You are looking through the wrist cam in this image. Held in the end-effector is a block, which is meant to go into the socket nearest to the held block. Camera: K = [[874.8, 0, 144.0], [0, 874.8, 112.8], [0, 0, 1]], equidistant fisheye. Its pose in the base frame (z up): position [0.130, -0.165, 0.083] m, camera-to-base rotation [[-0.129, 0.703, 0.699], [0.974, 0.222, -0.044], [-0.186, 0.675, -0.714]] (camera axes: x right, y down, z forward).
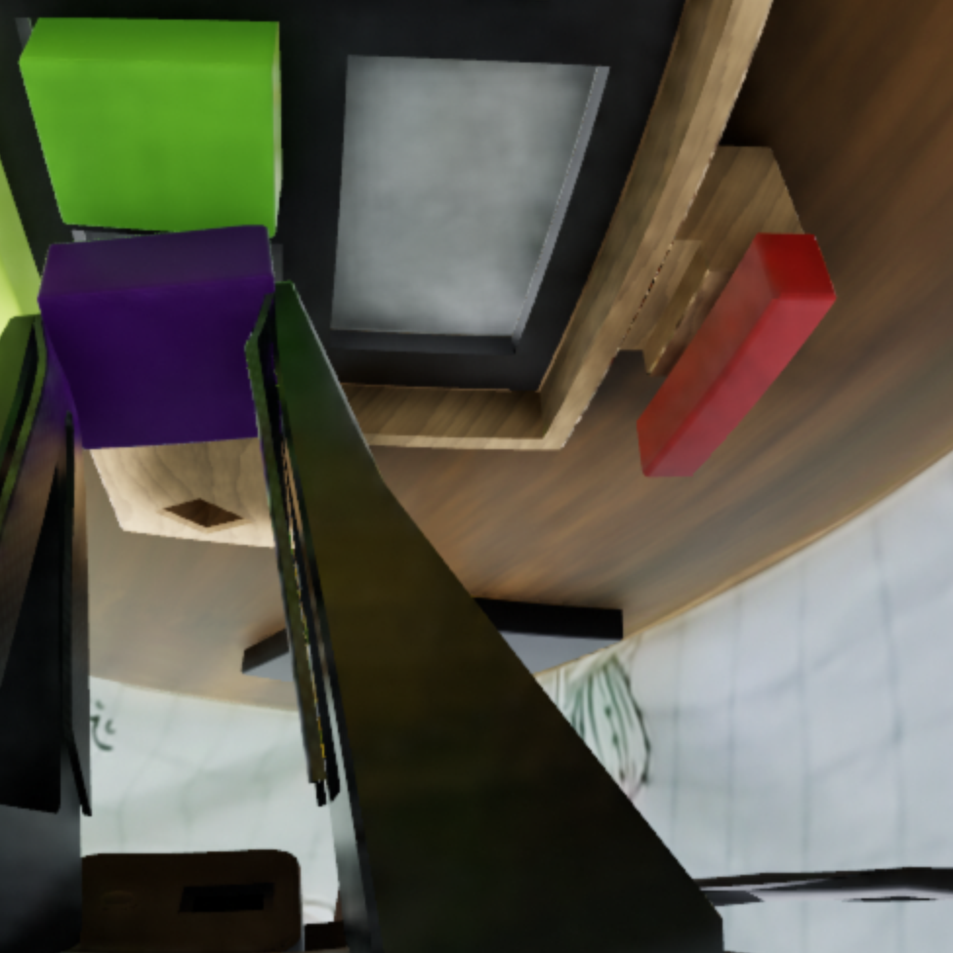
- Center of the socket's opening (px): (183, 299)
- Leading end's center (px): (171, 314)
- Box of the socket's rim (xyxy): [70, 229, 283, 358]
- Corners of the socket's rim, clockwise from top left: (70, 229), (283, 243), (282, 358), (103, 343)
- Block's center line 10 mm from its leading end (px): (169, 368)
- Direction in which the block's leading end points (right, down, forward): [0.05, -0.47, 0.88]
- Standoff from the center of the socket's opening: 11.4 mm
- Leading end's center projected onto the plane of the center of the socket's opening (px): (184, 247)
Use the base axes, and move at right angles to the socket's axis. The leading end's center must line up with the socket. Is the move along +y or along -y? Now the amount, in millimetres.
2.0 mm +y
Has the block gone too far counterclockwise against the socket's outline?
Yes
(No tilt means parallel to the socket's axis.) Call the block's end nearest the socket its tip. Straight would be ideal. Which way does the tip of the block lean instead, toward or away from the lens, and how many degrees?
Away from the lens, 16°
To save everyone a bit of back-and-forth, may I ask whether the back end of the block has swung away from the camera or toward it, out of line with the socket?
Toward
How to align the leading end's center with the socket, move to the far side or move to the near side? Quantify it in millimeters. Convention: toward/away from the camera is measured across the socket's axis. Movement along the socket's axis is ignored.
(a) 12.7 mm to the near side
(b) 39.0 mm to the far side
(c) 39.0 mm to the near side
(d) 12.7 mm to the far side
d
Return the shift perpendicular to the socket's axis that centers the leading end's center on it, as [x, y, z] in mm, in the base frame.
[12.6, 2.0, 0.0]
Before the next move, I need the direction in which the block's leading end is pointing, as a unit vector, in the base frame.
[0.28, -0.10, -0.95]
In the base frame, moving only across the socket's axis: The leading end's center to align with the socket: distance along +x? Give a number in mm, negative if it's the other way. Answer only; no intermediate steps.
12.6
